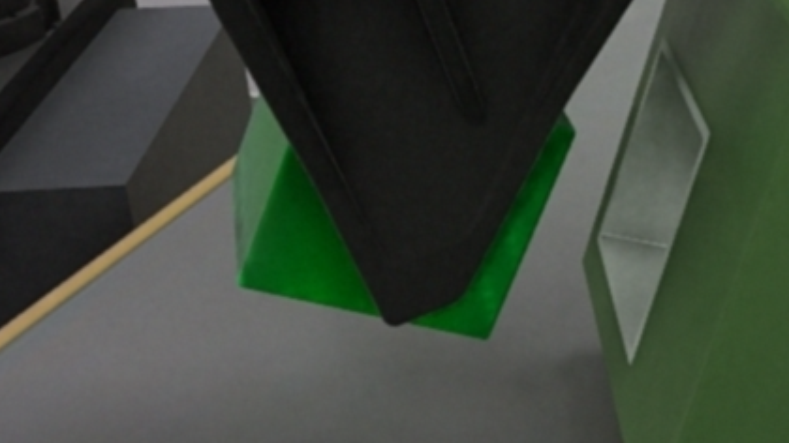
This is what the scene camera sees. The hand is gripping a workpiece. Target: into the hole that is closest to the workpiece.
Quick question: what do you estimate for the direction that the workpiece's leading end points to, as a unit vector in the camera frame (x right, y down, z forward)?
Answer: [0.87, 0.26, 0.43]

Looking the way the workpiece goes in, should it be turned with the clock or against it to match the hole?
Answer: With it

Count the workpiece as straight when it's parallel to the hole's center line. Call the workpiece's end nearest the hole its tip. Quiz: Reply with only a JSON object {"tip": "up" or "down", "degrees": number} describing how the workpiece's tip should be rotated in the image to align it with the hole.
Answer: {"tip": "up", "degrees": 3}

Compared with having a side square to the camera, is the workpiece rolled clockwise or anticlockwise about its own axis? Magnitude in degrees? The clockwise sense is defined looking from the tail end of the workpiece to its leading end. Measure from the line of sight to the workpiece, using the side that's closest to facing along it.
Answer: 21 deg clockwise

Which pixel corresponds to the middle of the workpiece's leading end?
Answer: x=508, y=184

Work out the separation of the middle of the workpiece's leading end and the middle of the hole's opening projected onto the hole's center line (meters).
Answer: 0.0233

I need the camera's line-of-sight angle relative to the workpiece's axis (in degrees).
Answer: 71

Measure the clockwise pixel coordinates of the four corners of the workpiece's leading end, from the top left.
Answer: x=525, y=41, x=578, y=131, x=489, y=342, x=449, y=227

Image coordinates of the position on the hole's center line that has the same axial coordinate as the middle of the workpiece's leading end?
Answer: x=513, y=163

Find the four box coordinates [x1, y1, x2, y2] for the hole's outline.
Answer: [601, 48, 703, 350]

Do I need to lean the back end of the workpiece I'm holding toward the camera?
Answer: No.

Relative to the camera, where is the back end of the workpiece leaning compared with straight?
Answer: Toward the camera

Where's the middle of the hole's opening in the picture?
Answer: x=647, y=192

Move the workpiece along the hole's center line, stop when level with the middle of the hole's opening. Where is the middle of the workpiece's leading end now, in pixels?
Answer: x=642, y=212

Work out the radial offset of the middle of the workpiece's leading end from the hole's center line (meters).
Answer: 0.0035
